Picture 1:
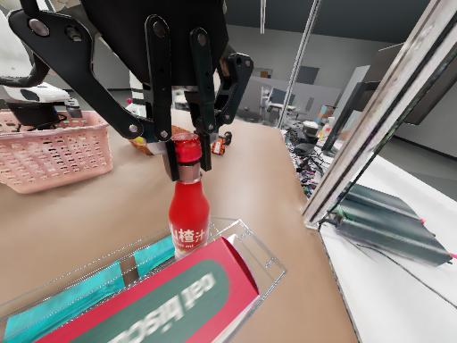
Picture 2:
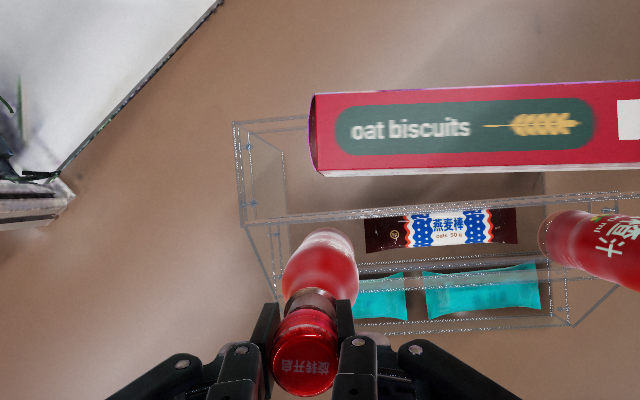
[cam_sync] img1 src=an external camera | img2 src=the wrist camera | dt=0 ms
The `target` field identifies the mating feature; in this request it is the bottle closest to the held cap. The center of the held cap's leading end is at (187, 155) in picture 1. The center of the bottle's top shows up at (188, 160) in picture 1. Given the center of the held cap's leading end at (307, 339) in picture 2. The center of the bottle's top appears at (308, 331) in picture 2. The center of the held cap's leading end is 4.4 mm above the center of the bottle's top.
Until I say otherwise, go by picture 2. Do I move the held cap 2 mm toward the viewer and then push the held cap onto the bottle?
Not yet. Tilt the held cap's tail end 5° to the left and 4° toward the viewer, pivoting on its leading end. Then make that move, and slide it straight on.
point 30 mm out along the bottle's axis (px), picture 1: (186, 130)
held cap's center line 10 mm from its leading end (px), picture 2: (306, 352)
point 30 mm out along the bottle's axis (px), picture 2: (299, 367)
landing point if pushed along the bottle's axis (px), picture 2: (308, 335)
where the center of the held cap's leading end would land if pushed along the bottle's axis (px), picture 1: (187, 159)
